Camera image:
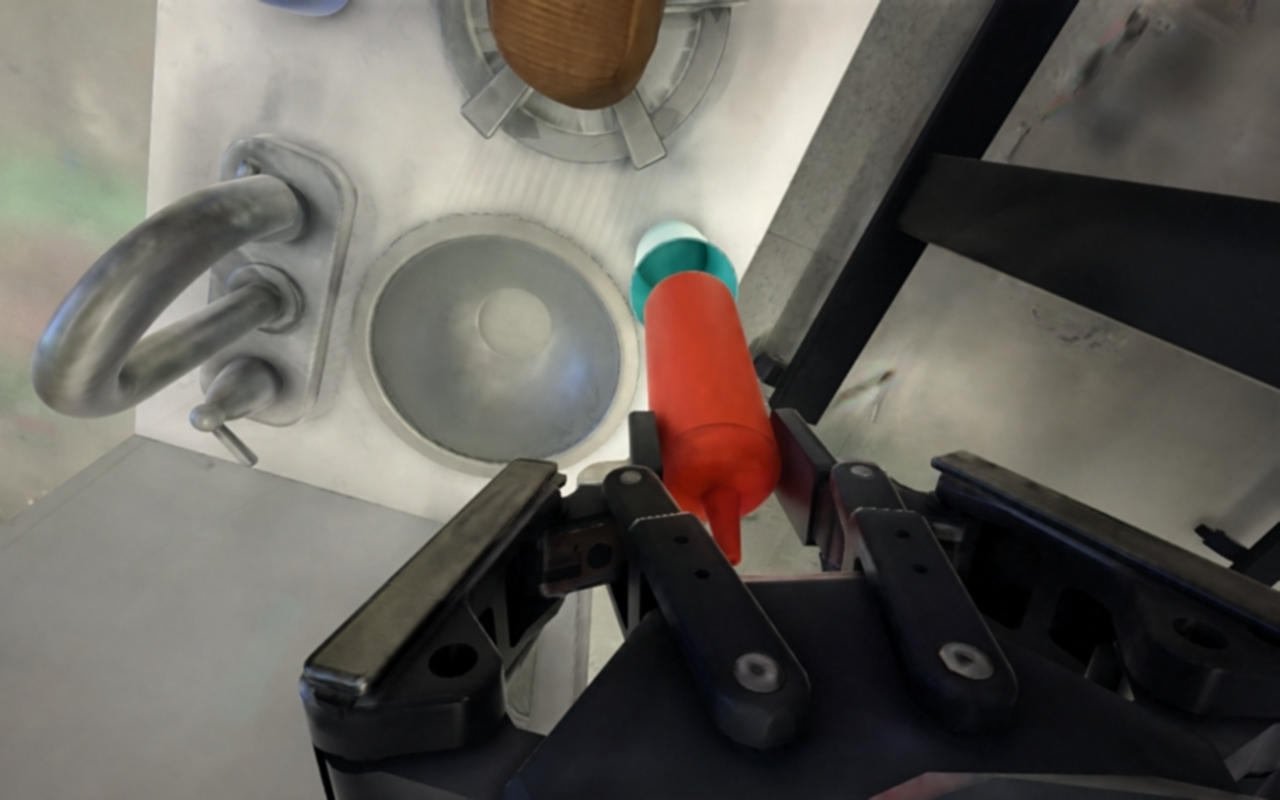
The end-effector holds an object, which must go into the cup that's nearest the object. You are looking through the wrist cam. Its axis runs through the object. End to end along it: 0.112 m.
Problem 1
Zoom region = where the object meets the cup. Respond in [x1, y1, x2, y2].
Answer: [490, 190, 940, 640]
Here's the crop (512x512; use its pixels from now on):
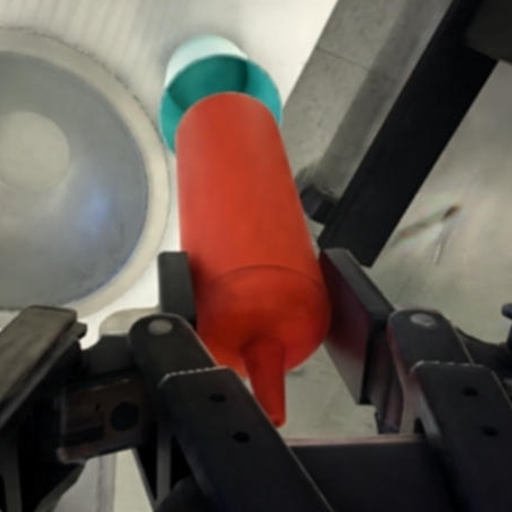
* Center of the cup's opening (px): (220,117)
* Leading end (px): (226,137)
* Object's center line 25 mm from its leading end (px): (233,180)
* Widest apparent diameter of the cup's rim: 121 px
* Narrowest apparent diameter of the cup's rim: 114 px
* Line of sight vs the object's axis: 31°
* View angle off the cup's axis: 18°
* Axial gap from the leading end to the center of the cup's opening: 42 mm
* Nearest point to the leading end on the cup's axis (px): (233,153)
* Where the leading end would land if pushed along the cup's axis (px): (214,102)
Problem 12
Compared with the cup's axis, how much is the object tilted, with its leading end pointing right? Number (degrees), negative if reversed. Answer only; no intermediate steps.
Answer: 5
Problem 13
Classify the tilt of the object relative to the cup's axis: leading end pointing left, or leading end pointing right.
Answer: Right
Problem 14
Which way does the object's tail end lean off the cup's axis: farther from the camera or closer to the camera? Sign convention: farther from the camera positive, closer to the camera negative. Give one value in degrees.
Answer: 12
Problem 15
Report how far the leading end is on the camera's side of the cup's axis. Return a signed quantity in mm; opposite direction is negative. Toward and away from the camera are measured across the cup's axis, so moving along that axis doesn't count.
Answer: 6
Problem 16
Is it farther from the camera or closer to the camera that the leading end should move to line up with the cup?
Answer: Farther
